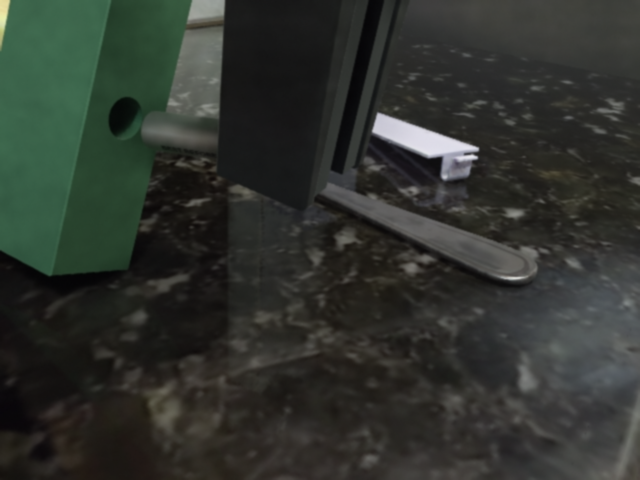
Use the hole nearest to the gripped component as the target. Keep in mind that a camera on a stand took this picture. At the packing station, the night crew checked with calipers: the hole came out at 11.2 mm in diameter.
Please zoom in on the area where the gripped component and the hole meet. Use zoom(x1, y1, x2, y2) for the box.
zoom(70, 40, 240, 210)
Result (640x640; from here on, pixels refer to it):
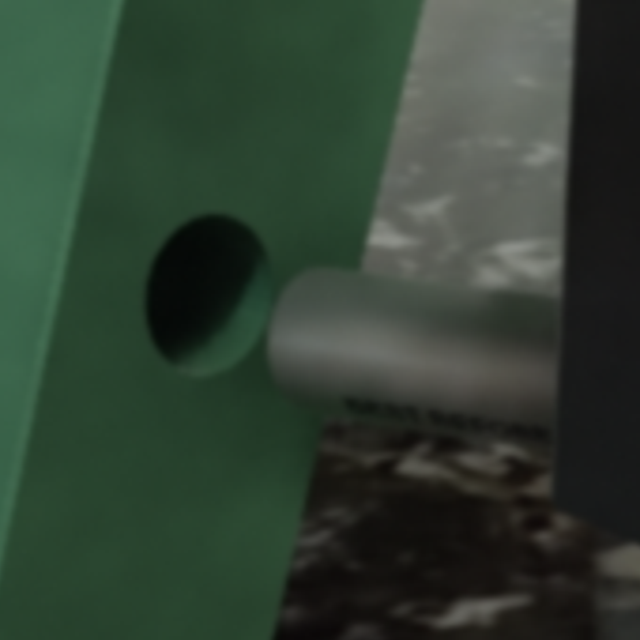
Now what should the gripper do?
Swing the gripped component's back end 8 degrees down in the image and 5 degrees toward the camera, pivoting on its leading end. Move the gripped component 0.8 mm up in the image and 5.0 mm toward the camera. Then slide it straight in.
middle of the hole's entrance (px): [210, 295]
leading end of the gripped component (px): [309, 339]
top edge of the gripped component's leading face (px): [321, 267]
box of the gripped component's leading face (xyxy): [260, 265, 355, 412]
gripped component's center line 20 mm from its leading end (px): [548, 374]
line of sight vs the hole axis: 44 degrees
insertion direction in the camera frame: [-0.85, -0.32, 0.42]
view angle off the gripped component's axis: 51 degrees
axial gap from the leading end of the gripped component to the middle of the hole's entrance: 5.0 mm
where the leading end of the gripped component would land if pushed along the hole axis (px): [258, 323]
